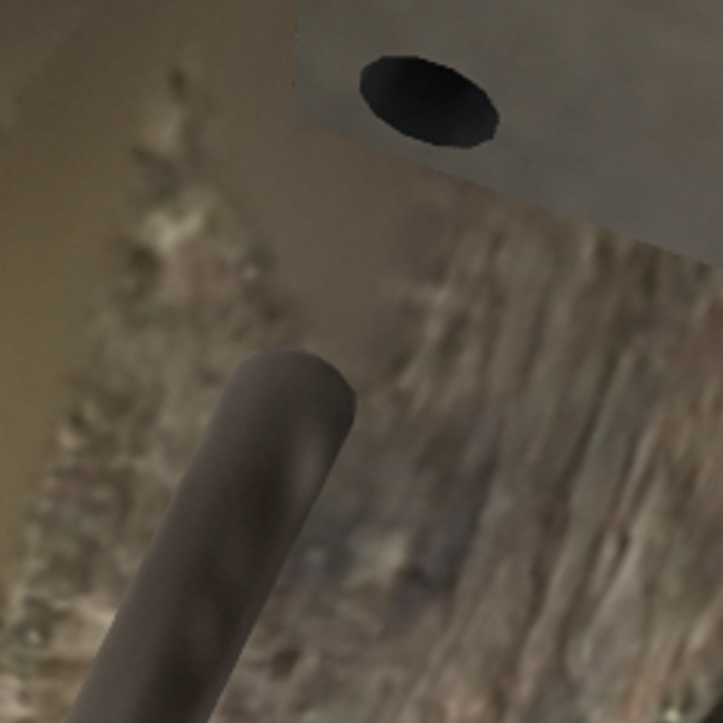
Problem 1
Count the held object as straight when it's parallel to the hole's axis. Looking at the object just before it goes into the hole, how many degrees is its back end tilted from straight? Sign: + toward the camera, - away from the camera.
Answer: -6°
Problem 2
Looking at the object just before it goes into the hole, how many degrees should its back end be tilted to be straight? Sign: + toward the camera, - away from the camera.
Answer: +6°
